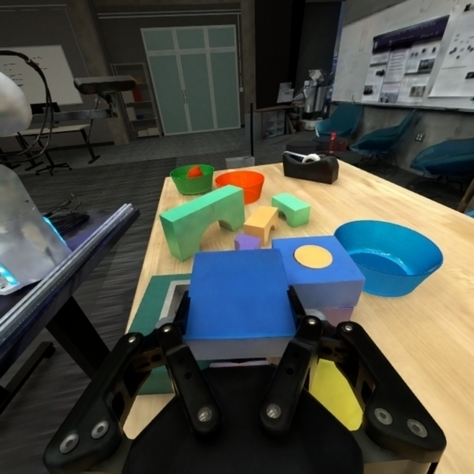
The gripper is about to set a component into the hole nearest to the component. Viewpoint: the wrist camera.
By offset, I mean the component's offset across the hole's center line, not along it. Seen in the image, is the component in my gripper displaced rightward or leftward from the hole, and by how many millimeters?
Rightward, 31.1 mm
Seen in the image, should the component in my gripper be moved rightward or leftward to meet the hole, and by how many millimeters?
Leftward, 31.1 mm
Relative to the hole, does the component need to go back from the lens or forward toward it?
Back from the lens, 29.3 mm.
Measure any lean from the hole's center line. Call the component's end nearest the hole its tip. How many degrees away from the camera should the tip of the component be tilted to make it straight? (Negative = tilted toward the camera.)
-9°
